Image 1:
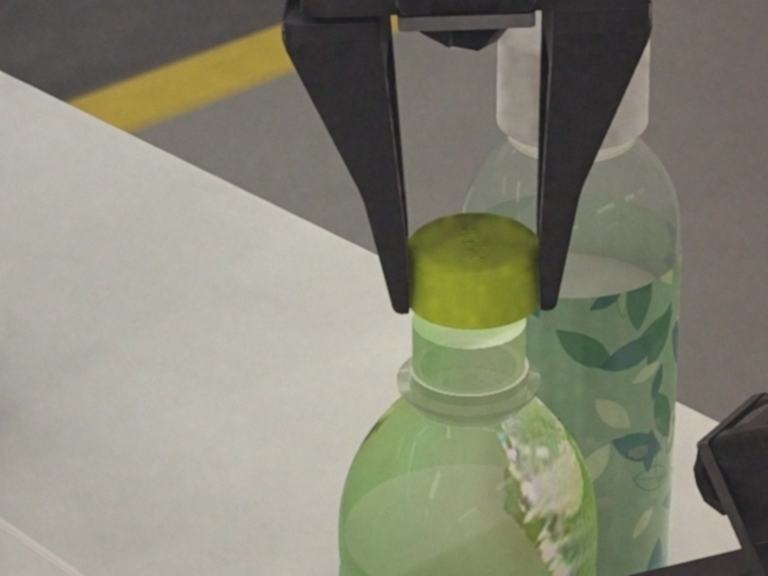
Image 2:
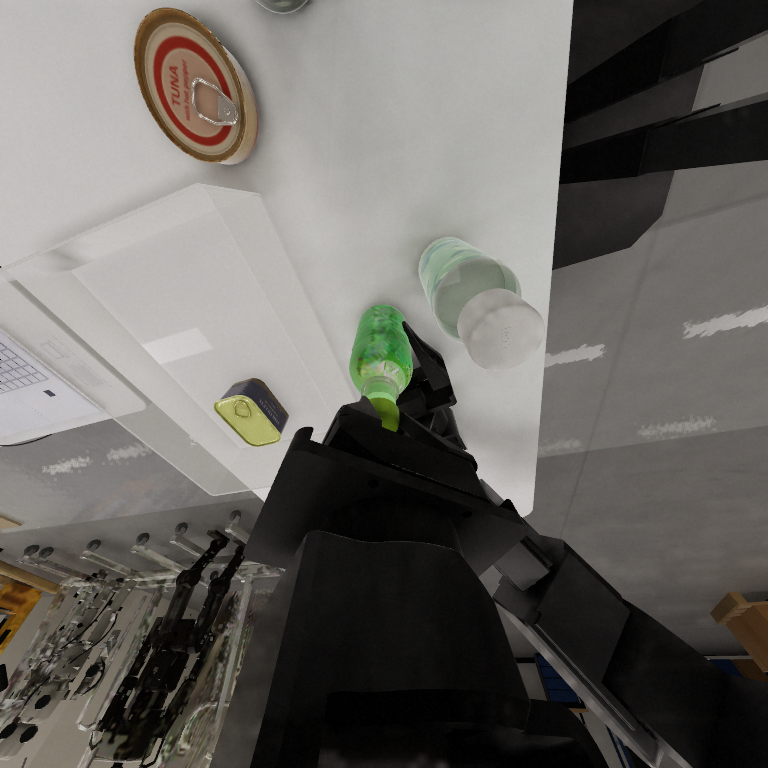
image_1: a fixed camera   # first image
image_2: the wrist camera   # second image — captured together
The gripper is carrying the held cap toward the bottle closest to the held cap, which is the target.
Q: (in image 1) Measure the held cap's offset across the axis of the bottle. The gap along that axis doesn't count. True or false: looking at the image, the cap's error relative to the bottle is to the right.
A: True

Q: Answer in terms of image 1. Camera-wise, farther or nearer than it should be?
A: Nearer

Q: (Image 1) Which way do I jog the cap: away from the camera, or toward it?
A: away

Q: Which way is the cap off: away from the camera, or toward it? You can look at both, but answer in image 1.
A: toward
